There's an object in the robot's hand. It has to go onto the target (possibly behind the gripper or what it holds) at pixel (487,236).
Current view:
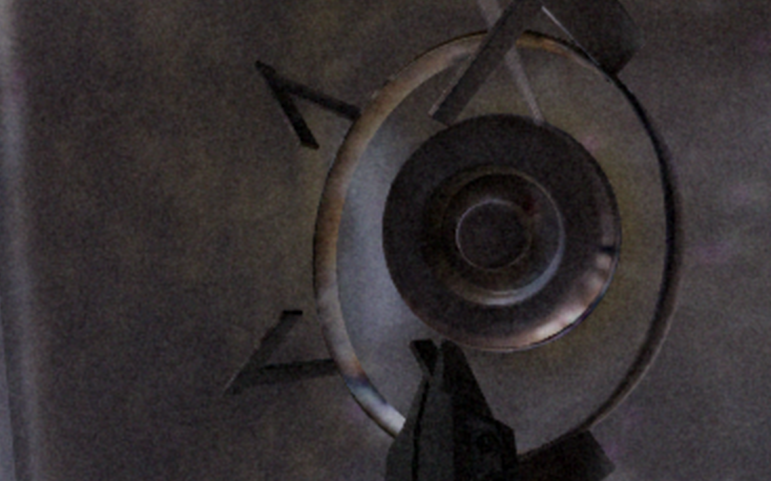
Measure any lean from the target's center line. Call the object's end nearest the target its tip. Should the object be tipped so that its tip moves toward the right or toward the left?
Its tip should move toward the left.
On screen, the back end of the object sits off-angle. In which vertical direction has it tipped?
Up
